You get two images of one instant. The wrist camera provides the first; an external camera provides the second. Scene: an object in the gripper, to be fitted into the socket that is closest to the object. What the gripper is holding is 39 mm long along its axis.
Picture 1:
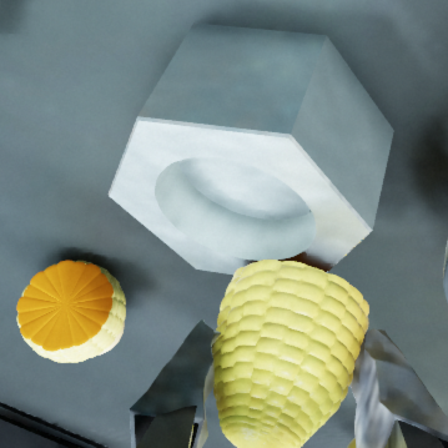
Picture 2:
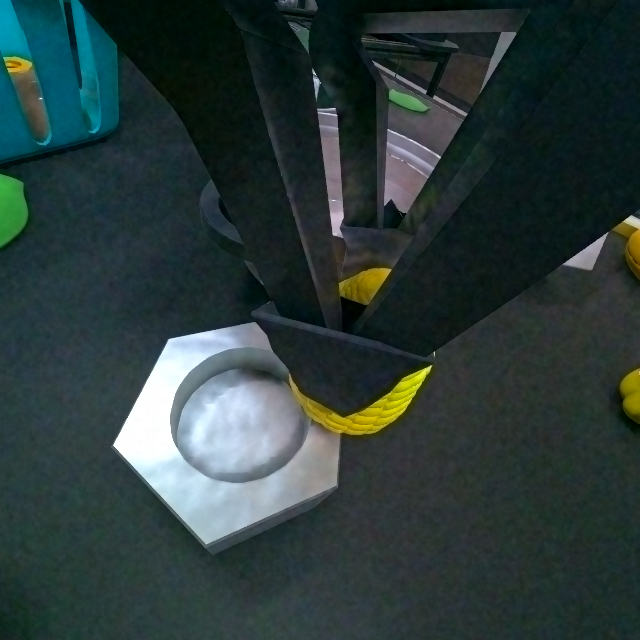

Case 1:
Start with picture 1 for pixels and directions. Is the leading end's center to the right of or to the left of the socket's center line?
right
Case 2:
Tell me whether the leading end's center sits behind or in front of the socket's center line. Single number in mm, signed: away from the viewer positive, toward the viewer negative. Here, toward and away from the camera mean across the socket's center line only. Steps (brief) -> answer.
Picture 1: leading end at (300, 298), socket at (235, 213)
Picture 2: leading end at (347, 375), socket at (245, 405)
Let g be the gap along the axis, d the offset away from picture 1's camera, and s the offset to the right in picture 1
s ≈ 21.7 mm
In picture 1 it looks 14.5 mm out along the axis: 0.83 g + 0.56 d - 0.05 s = 14.5
In picture 2 it looks 29.8 mm across the axis (right is positive): 0.88 d + 0.48 s = 29.8
Solving: g = 3.9 mm, d = 22.0 mm
Answer: 22.0
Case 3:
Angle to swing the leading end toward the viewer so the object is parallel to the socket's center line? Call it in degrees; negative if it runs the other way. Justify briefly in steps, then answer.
Leading end at (300, 298)
30 mm back along its center line: (268, 412)
If it were straight, that would be at (268, 411)
The difference has a component of 0.3 px away from the viewer
At about 1.55 px/mm, that's 0.3 / 1.55 = 0.2 mm
Its tail end leans asin(0.2 / 30) = 0° that way
Answer: 0
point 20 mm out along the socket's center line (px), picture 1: (206, 286)
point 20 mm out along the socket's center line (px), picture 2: (247, 370)
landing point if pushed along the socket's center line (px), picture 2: (344, 381)
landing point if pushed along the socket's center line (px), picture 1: (303, 285)
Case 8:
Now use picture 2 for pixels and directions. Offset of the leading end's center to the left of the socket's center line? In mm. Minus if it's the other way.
-25.1
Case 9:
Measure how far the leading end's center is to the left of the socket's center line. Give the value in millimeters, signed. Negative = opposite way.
-25.1
